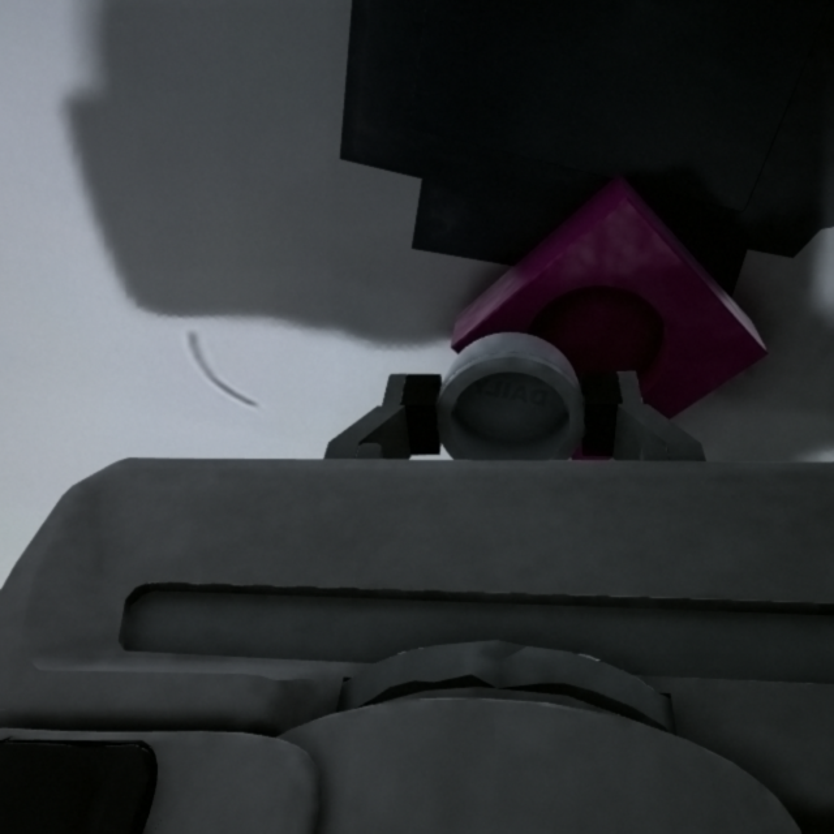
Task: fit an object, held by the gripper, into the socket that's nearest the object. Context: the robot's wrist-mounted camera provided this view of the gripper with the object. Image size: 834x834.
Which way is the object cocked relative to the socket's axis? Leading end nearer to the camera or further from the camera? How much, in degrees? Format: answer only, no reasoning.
Further, 1 degree

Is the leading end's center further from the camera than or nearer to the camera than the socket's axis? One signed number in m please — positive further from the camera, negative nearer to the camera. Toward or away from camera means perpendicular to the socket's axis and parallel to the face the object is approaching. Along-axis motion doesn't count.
+0.0026

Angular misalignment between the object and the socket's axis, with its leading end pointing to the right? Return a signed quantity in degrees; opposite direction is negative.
-1

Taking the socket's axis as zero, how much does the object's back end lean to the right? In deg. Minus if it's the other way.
+1
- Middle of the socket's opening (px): (594, 352)
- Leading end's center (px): (510, 388)
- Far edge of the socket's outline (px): (594, 412)
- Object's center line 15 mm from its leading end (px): (509, 416)
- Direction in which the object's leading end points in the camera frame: [0.12, -0.53, 0.84]
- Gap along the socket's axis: 0.0149 m
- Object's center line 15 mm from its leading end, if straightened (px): (508, 416)
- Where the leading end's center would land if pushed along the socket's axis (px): (511, 363)
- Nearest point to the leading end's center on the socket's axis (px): (598, 377)
